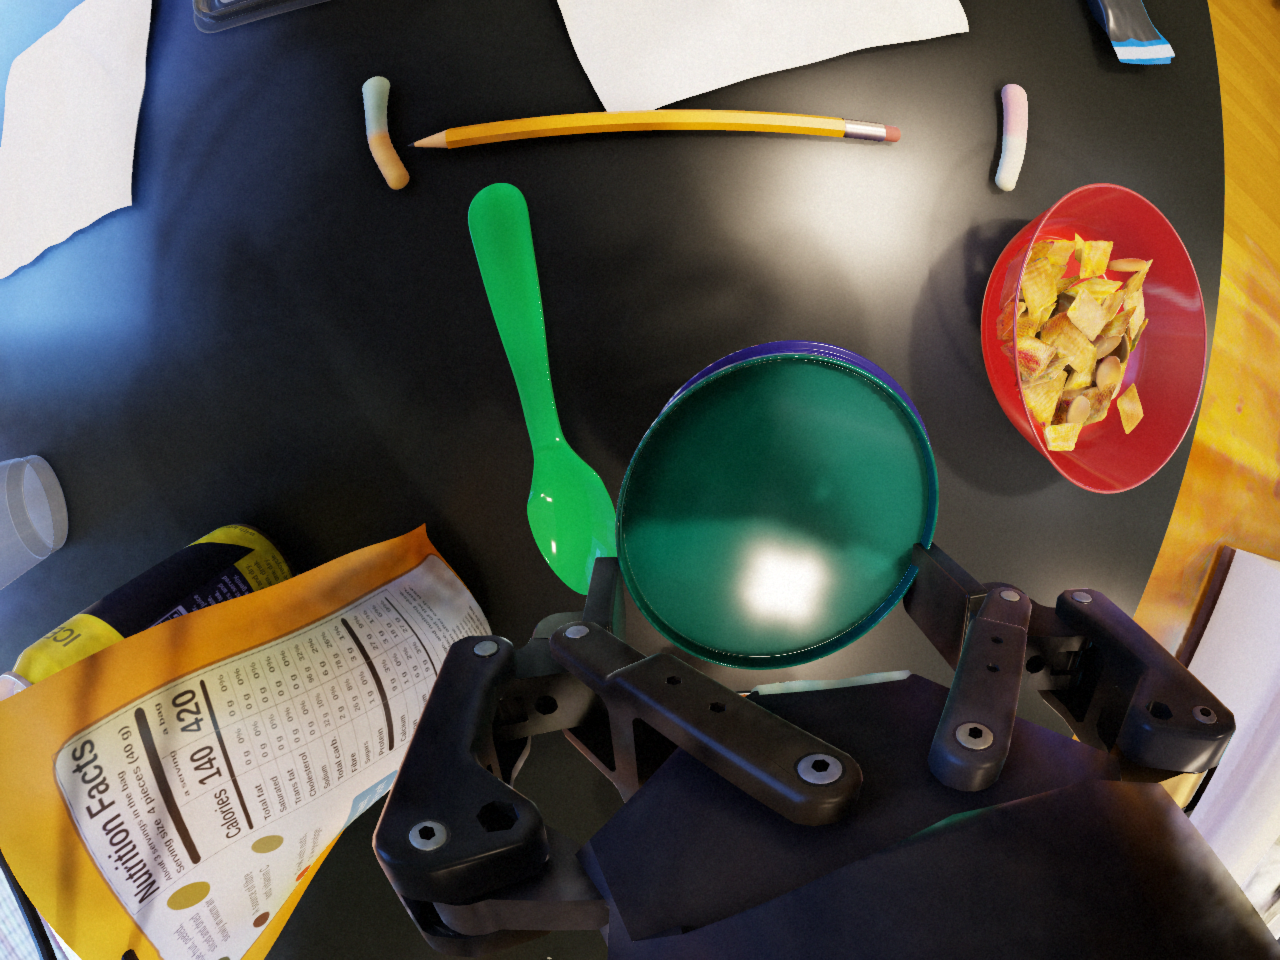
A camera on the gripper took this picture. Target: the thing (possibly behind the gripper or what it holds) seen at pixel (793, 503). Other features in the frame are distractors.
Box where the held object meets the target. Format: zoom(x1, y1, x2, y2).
zoom(570, 270, 1100, 800)
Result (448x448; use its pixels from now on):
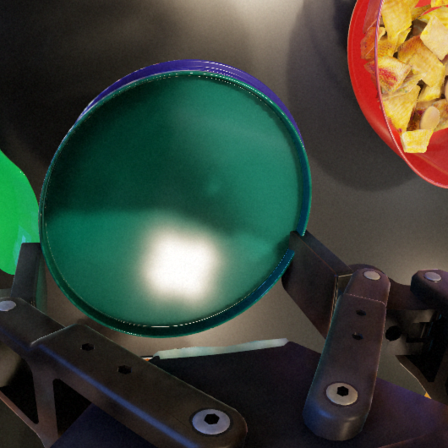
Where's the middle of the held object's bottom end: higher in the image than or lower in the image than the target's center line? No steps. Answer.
lower
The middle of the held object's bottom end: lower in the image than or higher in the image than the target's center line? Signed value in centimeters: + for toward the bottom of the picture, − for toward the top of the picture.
0.28
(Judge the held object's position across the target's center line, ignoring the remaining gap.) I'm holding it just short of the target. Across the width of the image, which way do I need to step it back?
To the right.
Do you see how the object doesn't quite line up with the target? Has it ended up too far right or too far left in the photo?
It's ended up too far left.
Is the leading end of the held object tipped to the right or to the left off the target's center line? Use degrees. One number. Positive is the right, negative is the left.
1
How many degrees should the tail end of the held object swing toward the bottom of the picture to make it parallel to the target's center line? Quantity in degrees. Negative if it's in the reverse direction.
-1
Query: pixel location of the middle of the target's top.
x=188, y=197
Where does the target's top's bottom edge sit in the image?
x=177, y=315
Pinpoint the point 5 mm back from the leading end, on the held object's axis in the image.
x=182, y=215
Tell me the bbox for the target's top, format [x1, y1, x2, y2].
[54, 61, 307, 314]
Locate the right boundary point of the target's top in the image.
x=307, y=196
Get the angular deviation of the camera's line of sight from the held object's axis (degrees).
24°
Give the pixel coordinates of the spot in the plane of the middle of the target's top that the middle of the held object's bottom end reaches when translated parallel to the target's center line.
x=176, y=206
